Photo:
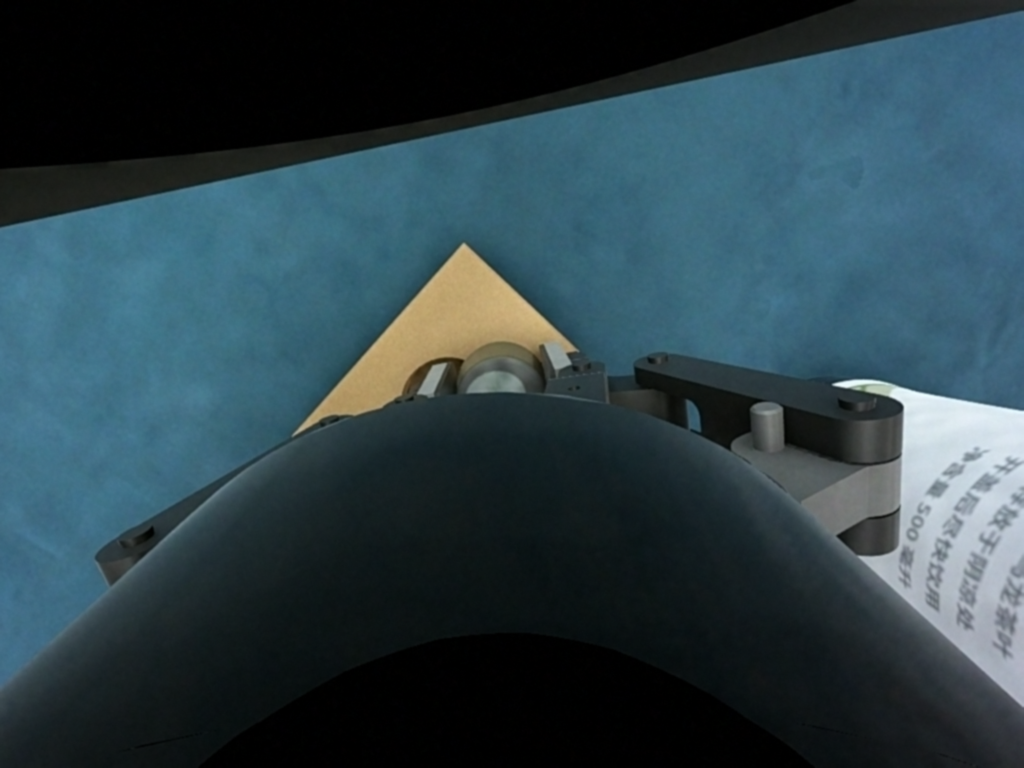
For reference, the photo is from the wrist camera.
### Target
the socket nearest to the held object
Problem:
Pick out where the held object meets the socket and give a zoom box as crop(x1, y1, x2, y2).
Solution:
crop(250, 200, 640, 590)
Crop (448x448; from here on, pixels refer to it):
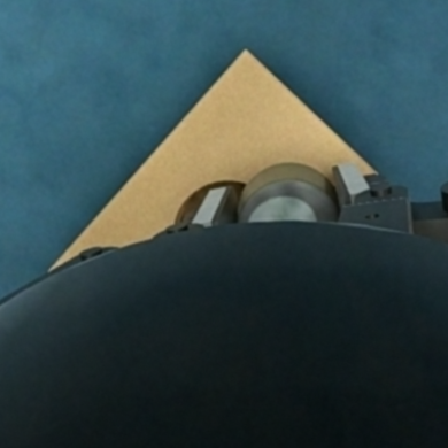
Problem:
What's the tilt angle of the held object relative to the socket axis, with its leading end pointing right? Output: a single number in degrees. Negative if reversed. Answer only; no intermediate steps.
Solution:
-1
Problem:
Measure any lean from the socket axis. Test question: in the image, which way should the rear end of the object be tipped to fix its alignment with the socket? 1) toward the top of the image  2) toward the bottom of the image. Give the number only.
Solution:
1
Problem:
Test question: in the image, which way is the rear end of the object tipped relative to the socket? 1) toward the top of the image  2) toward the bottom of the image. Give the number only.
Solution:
2
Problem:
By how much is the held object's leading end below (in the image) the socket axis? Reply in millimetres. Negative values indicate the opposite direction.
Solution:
-8.3
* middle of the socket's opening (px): x=228, y=236
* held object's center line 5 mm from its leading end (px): x=289, y=217
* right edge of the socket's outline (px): x=284, y=236
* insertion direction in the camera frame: [0.00, -0.14, 0.99]
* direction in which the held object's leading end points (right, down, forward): [-0.03, -0.30, 0.95]
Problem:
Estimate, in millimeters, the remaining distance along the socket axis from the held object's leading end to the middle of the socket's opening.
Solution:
Can't tell exactly from nearly end-on: roughly 0 to 11 mm. A look from the side would help.
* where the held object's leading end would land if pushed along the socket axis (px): x=290, y=209
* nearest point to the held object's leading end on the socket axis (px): x=226, y=239
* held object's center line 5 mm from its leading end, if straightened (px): x=289, y=214
